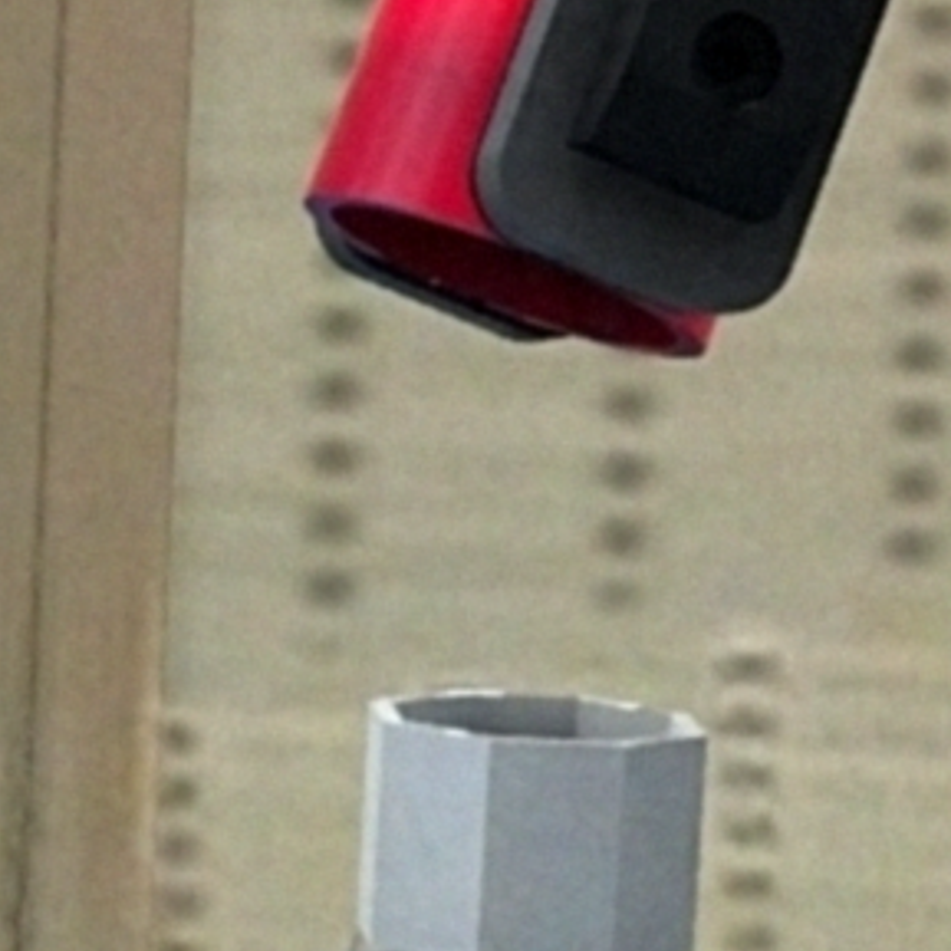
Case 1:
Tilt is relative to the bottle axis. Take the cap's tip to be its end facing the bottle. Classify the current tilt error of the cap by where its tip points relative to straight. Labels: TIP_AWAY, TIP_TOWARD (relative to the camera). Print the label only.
TIP_TOWARD
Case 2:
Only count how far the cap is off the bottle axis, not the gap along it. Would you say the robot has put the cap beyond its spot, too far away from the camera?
No
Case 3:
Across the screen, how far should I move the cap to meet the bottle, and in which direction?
4.2 mm to the right
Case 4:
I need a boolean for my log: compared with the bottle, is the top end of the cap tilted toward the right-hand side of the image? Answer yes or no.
yes
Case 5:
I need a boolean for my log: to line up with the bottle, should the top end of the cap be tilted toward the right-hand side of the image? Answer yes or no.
no
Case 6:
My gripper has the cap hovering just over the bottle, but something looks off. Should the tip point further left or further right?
Further right.
